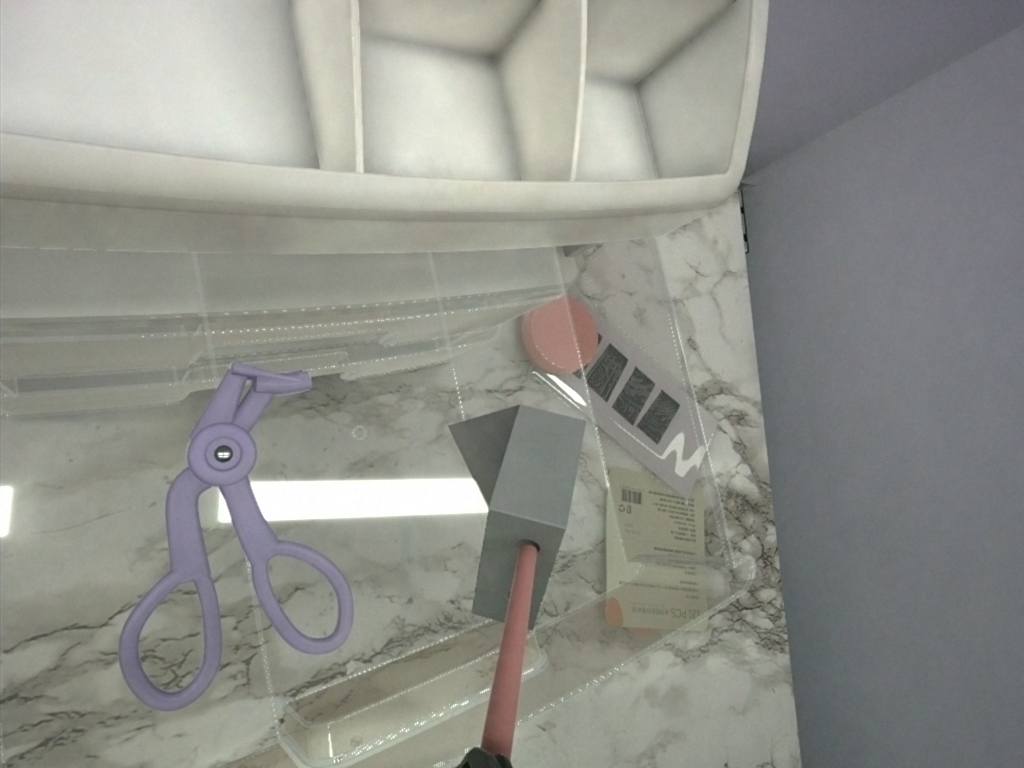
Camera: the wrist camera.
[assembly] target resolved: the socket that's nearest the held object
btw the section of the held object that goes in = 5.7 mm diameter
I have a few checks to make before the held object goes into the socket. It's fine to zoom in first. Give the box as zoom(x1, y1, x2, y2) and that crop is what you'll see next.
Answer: zoom(450, 480, 630, 660)
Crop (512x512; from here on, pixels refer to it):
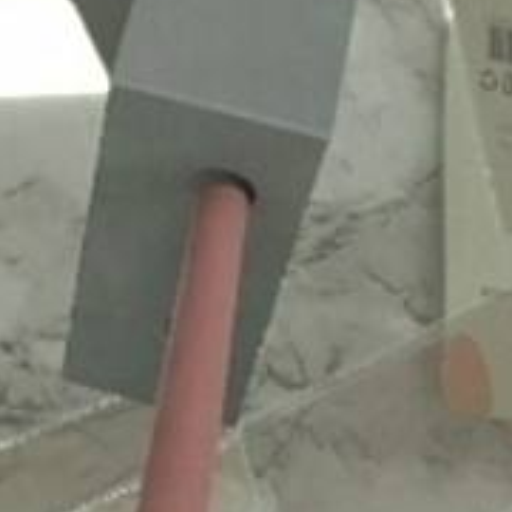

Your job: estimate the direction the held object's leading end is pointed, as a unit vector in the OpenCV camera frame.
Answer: [0.16, -0.66, 0.73]

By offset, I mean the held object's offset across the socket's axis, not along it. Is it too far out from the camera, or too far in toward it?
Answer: Too far in toward the camera, 1.5 mm.

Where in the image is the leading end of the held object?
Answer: [223, 192]

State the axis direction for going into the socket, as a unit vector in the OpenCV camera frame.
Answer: [0.22, -0.65, 0.73]

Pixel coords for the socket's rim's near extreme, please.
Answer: [226, 169]

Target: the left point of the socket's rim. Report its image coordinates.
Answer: [188, 180]

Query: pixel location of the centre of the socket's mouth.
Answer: [222, 189]

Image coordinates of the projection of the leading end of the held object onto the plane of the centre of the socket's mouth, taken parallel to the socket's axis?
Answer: [226, 180]

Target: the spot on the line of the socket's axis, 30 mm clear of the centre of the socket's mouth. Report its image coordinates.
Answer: [151, 492]
